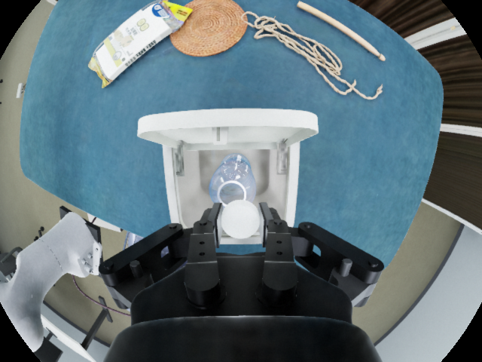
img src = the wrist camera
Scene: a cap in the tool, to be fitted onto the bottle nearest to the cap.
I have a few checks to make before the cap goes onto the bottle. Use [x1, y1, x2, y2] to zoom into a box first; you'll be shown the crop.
[200, 150, 300, 250]
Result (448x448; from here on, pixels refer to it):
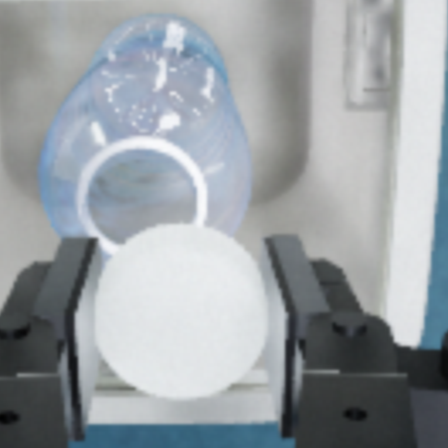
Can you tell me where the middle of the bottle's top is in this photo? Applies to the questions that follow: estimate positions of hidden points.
(141, 201)
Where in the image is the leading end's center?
(181, 301)
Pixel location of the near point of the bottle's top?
(144, 136)
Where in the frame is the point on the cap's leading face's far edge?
(176, 372)
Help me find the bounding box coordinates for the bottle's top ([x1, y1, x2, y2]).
[75, 136, 209, 263]
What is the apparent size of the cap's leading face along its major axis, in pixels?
168 px
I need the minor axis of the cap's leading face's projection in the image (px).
150 px
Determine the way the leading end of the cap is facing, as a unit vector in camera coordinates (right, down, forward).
[-0.01, -0.26, 0.96]
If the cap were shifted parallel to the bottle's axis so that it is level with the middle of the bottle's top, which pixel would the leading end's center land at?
(180, 227)
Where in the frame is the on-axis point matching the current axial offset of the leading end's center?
(133, 270)
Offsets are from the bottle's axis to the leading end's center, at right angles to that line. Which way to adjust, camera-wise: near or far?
Near.
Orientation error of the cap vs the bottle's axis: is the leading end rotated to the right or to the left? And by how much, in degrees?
0 deg
